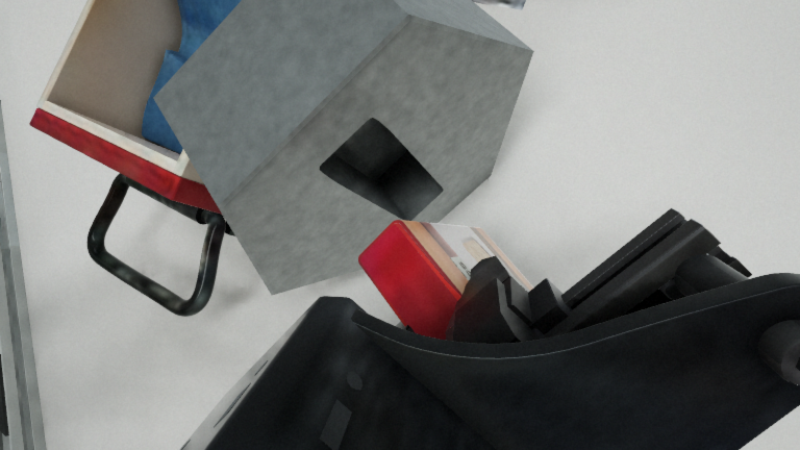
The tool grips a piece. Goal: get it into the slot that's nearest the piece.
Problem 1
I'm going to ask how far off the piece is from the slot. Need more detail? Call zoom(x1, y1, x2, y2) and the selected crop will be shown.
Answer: zoom(250, 20, 530, 300)
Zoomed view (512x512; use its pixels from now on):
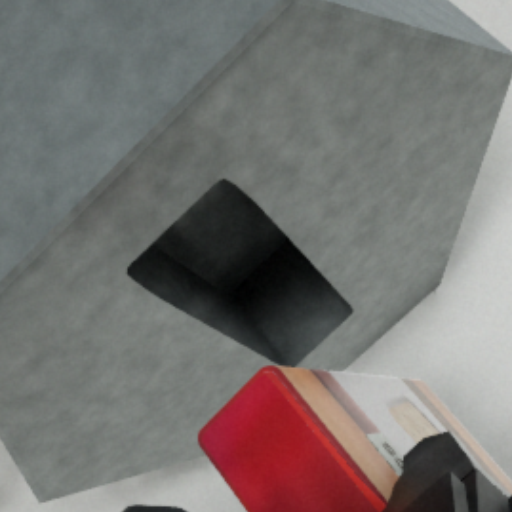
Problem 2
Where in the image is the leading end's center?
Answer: [329, 399]
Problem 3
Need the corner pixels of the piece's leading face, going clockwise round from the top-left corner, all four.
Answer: [264, 357], [420, 375], [367, 424], [188, 436]
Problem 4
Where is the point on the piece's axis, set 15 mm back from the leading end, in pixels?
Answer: [380, 462]
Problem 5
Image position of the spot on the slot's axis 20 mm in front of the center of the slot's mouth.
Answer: [326, 369]
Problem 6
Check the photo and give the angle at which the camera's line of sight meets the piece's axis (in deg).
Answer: 74°
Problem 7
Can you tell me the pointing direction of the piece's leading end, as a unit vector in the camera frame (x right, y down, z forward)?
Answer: [-0.59, -0.73, 0.34]
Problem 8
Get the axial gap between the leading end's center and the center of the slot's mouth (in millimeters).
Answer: 25.6 mm
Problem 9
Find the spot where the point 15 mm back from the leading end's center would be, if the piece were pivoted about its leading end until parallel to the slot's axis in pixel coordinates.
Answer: [380, 461]
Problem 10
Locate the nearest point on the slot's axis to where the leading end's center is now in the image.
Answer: [344, 390]
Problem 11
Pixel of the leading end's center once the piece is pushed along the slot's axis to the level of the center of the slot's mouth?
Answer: [250, 305]
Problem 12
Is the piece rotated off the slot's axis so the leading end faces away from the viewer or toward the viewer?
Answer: Toward
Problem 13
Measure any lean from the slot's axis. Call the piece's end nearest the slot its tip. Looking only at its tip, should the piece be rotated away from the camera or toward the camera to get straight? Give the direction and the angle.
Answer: Away from the camera, 2°
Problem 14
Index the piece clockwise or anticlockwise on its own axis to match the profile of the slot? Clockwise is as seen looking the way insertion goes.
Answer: Clockwise
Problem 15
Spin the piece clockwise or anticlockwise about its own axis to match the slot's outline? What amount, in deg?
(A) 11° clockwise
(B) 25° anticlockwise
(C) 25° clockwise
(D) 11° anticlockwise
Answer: A
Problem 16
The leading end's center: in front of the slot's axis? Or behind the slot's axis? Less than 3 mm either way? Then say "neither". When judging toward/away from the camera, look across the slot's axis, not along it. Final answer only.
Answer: neither
